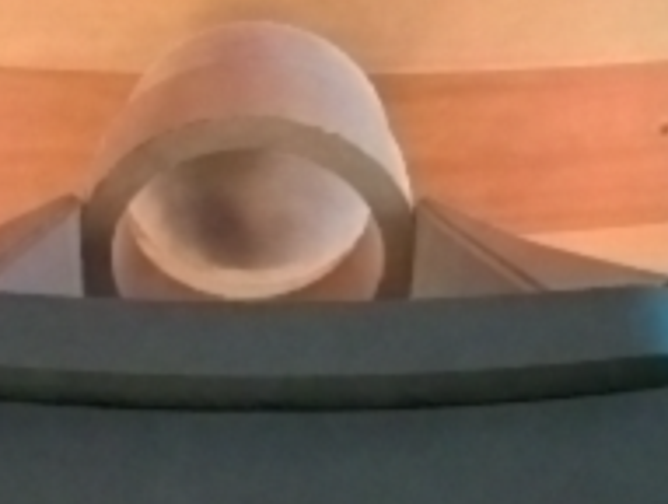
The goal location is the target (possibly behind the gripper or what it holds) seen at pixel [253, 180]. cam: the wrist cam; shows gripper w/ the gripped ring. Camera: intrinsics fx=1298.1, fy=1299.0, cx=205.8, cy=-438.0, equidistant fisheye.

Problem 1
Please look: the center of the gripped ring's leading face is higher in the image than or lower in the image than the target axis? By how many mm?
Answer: Lower, 0.7 mm
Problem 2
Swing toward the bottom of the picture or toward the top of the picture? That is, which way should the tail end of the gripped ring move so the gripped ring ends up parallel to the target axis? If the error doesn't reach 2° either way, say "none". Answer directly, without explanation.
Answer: Up
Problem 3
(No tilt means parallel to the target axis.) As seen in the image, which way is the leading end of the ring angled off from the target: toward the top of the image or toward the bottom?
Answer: top
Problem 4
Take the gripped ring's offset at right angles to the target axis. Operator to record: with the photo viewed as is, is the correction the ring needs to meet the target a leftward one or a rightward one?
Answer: Rightward
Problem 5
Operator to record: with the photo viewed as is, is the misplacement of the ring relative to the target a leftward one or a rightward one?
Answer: Leftward
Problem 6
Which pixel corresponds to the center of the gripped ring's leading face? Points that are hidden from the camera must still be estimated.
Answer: (247, 199)
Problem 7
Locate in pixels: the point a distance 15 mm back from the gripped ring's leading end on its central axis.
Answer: (247, 261)
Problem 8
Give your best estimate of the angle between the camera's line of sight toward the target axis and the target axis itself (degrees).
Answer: 12.5°
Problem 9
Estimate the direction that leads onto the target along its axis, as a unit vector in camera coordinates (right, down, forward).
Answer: [0.03, 0.25, 0.97]
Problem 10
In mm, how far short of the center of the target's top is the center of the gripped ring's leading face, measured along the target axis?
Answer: Can't tell exactly from nearly end-on: about 0 to 14 mm. A side view would help.
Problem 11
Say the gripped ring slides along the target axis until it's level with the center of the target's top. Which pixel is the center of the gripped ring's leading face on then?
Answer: (247, 185)
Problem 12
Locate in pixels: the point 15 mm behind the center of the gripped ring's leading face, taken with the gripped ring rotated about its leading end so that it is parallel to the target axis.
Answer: (247, 227)
